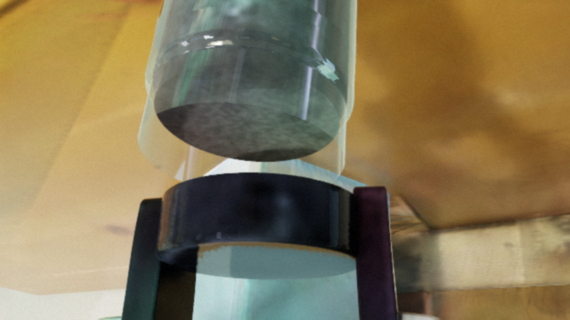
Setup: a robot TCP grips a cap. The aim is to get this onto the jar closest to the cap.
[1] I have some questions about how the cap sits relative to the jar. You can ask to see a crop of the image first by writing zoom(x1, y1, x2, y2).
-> zoom(130, 0, 430, 300)
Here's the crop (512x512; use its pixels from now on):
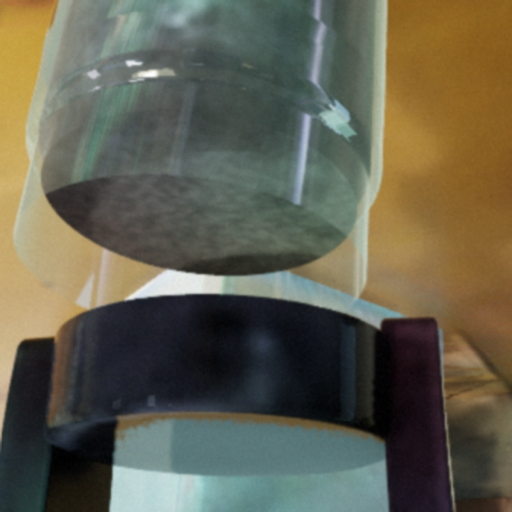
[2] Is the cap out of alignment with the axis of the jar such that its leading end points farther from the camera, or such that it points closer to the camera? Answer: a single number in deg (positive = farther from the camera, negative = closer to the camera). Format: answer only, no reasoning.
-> -3.6
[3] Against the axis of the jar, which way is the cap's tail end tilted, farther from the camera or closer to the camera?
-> Farther
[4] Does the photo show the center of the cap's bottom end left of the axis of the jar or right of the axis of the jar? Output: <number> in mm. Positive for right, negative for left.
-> 5.5
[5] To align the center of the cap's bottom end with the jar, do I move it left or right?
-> Left
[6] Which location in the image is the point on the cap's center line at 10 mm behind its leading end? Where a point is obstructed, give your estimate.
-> (223, 427)
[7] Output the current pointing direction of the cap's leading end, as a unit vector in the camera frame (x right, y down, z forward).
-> [0.03, -0.92, 0.38]
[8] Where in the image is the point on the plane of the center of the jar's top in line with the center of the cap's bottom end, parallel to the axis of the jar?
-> (234, 284)
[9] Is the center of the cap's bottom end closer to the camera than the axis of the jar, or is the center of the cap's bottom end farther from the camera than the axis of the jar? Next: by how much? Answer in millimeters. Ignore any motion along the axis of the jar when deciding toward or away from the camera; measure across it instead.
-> Farther, 20.1 mm
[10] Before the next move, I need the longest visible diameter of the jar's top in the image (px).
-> 318 px
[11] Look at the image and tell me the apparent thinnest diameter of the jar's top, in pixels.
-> 160 px
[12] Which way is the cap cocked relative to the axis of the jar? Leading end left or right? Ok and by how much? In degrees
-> Left, 3.6°
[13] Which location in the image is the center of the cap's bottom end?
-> (226, 352)
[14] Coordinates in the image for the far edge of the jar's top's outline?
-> (194, 274)
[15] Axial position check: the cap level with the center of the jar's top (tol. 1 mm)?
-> No
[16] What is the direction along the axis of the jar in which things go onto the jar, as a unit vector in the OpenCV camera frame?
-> [0.08, -0.89, 0.44]
